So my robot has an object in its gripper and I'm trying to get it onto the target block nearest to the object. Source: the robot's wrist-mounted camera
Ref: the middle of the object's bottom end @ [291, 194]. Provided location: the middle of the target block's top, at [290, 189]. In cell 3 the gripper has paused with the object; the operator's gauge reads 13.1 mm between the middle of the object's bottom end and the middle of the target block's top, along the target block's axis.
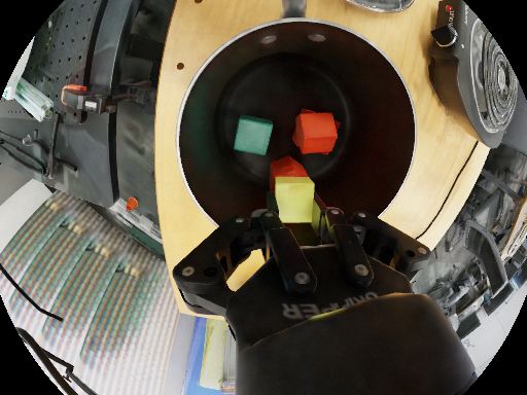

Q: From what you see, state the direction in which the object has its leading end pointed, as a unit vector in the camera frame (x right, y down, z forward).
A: [0.06, -0.29, 0.96]

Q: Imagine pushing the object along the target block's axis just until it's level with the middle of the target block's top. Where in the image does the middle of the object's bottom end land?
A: [289, 187]

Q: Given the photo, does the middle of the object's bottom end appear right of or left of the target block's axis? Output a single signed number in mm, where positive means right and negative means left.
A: -1

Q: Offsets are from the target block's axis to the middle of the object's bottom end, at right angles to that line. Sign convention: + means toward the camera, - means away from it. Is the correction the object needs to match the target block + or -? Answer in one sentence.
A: The correction is -.

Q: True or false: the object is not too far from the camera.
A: True

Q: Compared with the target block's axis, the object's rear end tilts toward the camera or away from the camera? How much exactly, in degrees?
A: 16 degrees toward

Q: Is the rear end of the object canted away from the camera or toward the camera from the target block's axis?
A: toward
